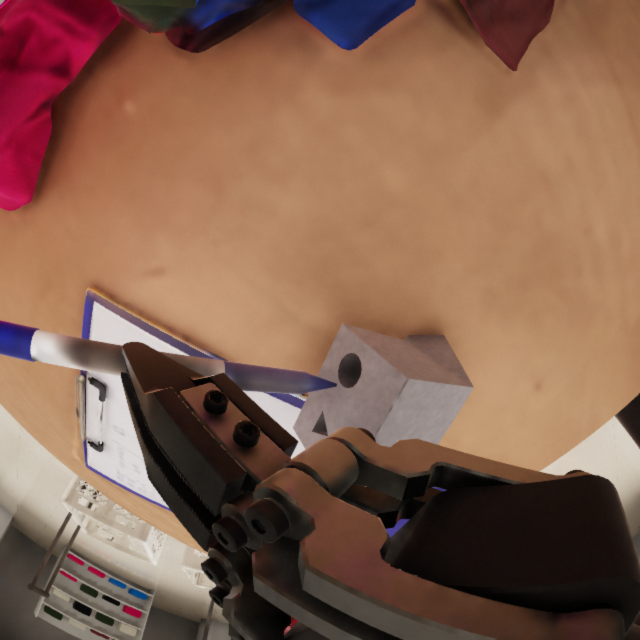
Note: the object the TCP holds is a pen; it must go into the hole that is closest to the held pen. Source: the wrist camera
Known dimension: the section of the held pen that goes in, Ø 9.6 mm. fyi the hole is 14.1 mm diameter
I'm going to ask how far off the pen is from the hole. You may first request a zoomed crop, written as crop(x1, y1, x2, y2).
crop(280, 310, 400, 430)
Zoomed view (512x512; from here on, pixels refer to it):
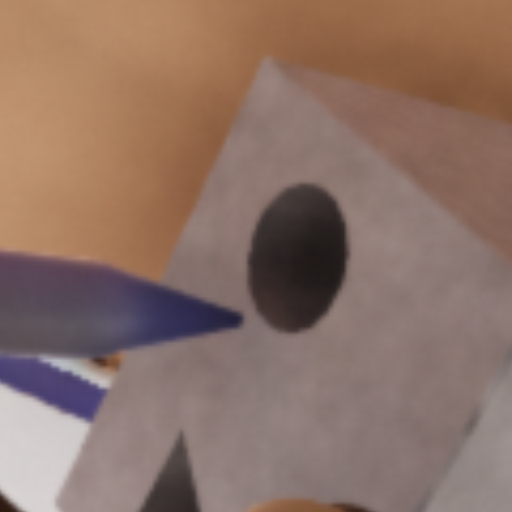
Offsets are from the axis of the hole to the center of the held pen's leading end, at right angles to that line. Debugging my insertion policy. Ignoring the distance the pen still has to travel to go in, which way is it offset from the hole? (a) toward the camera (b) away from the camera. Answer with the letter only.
b
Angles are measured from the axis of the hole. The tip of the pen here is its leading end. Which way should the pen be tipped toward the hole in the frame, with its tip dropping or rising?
dropping
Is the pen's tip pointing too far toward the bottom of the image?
No
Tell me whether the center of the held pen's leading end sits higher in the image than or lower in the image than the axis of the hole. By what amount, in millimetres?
Lower, 6.6 mm
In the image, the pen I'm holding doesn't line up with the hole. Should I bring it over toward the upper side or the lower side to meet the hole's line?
upper
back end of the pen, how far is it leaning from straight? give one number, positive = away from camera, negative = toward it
+5°
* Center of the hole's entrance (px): (296, 258)
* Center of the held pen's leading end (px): (238, 320)
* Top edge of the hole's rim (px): (306, 182)
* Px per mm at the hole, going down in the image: 10.6
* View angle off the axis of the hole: 50°
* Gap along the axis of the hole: 1.1 mm
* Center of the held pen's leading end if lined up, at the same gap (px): (287, 256)
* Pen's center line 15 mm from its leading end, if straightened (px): (108, 303)
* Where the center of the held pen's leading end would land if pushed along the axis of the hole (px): (247, 321)
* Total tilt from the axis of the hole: 5°
